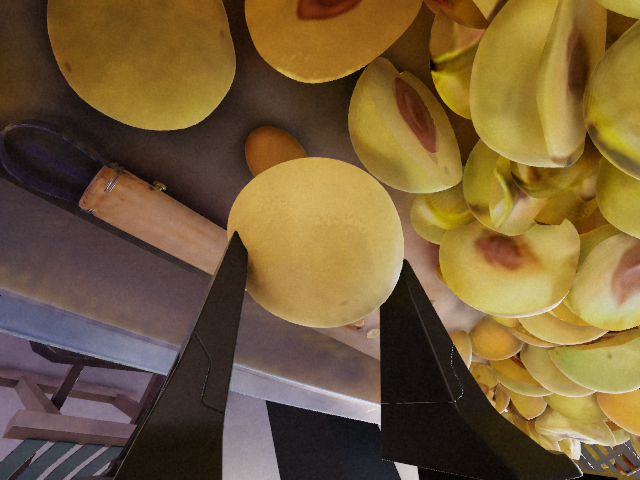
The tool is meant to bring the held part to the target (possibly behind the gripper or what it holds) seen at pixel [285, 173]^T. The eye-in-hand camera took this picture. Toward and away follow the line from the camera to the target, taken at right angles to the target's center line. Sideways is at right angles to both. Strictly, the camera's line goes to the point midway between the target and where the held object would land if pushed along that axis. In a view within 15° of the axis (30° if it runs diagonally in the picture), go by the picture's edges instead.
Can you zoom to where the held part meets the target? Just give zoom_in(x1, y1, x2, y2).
zoom_in(210, 150, 450, 390)
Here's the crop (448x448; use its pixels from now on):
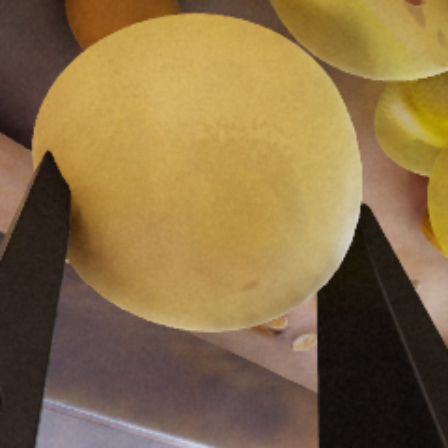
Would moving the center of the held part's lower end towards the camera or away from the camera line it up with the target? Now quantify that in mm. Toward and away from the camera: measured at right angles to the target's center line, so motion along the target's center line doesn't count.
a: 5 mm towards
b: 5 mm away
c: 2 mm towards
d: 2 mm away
c
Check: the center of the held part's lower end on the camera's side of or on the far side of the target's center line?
Far side
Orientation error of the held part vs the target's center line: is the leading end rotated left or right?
Right
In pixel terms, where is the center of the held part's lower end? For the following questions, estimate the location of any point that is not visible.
(204, 170)
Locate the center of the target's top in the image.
(141, 43)
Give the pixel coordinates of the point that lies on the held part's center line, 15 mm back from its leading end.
(222, 220)
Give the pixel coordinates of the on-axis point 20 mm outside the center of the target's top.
(160, 81)
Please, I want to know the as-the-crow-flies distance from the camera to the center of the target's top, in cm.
16.8 cm
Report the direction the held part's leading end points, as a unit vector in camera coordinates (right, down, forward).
[-0.22, -0.60, 0.77]
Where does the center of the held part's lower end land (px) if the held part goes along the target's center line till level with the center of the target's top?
(144, 51)
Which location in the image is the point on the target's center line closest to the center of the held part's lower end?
(201, 161)
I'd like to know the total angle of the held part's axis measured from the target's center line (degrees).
5
